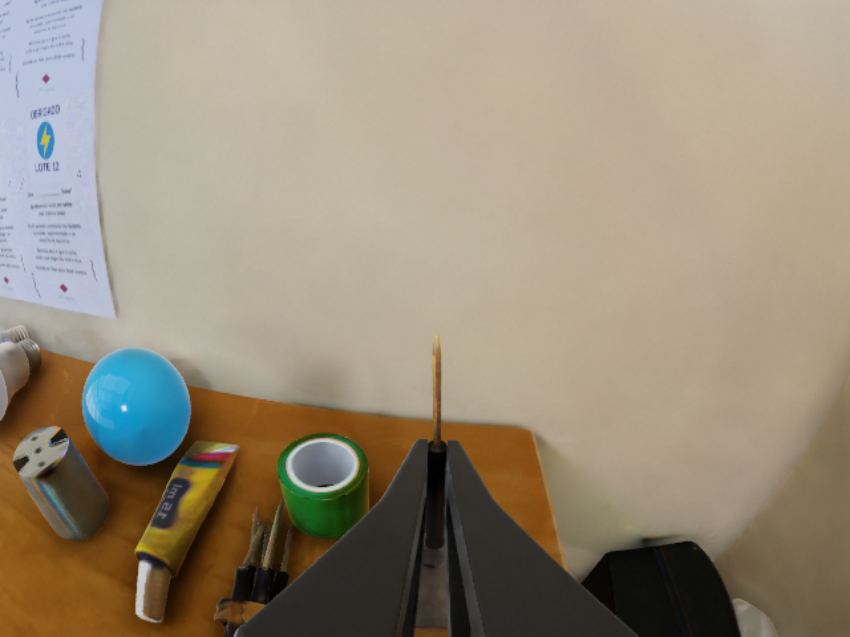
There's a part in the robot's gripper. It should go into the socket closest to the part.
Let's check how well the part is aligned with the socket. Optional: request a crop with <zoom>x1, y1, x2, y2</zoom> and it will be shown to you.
<zoom>380, 470, 520, 610</zoom>
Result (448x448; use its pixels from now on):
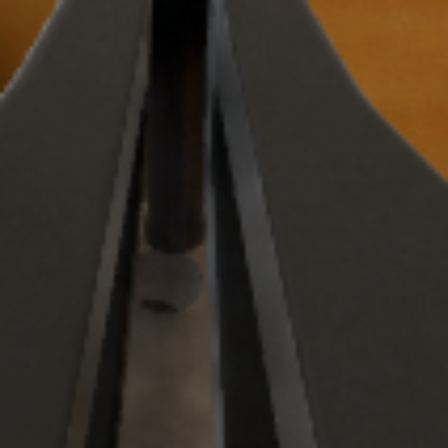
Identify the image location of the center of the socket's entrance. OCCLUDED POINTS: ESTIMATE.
(164, 280)
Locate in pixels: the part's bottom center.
(174, 231)
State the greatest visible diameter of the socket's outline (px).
79
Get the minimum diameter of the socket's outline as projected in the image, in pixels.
64
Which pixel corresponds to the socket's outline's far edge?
(171, 248)
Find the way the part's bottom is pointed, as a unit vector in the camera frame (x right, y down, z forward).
[0.00, 0.93, 0.37]
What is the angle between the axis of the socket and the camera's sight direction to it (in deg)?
29
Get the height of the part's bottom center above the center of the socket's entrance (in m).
0.0070
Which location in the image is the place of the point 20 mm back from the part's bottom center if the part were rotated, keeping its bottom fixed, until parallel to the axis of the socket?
(195, 131)
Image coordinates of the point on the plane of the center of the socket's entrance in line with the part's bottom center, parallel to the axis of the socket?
(168, 261)
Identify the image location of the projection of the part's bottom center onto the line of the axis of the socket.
(170, 251)
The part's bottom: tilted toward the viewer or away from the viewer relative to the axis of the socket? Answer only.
toward
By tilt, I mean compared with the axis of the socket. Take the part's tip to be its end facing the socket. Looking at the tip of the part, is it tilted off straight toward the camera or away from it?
Toward
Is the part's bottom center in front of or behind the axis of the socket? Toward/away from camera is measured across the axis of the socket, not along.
behind
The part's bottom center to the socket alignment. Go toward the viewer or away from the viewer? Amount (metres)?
0.0026 m toward
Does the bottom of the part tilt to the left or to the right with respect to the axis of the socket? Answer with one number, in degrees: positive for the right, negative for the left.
6
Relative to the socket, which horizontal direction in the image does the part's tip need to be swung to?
Left
